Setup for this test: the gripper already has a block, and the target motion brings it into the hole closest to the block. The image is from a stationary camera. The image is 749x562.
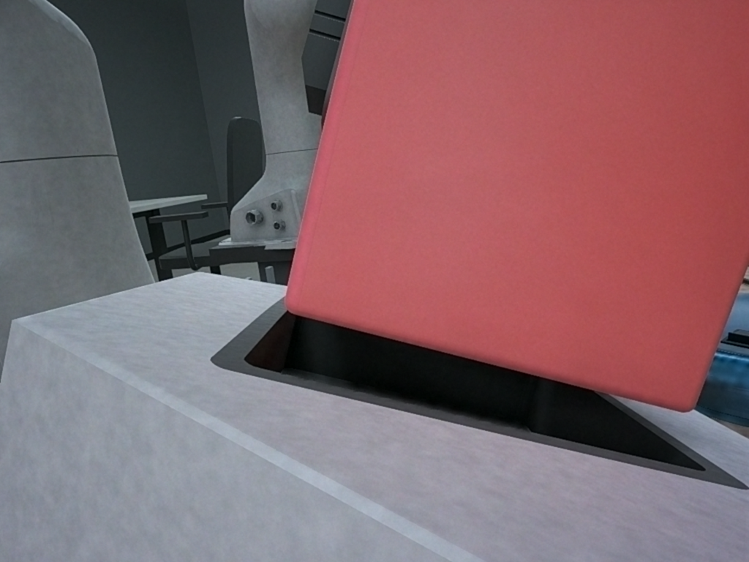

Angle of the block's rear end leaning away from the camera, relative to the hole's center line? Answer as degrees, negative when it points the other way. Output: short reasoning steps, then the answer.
If it were straight, the block would be seen about 83° from end-on
It's seen about 80° from end-on
Its rear end leans 83 - 80 = 3° nearer to the camera, so its leading end points further from the camera
Final answer: -3

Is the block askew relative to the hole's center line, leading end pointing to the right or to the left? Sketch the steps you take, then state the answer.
Leading end at (454, 317)
50 mm back along its center line: (519, 98)
If it were straight, that would be at (512, 100)
The difference has a component of 6.2 px to the right
At about 4.67 px/mm, that's 6.2 / 4.67 = 1.3 mm
Its rear end leans asin(1.3 / 50) = 1° that way, so its leading end points to the left
Final answer: left

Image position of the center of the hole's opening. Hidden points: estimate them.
(442, 358)

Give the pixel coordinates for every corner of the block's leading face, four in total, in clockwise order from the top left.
(318, 260), (546, 319), (698, 420), (276, 313)

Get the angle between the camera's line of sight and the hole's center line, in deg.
78 degrees

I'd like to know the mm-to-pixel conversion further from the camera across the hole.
0.9

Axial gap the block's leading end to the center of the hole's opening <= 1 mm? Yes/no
no

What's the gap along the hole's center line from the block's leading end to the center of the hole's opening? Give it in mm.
9.5 mm

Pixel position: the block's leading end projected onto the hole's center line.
(453, 318)

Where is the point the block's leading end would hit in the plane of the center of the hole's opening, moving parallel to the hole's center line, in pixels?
(444, 356)
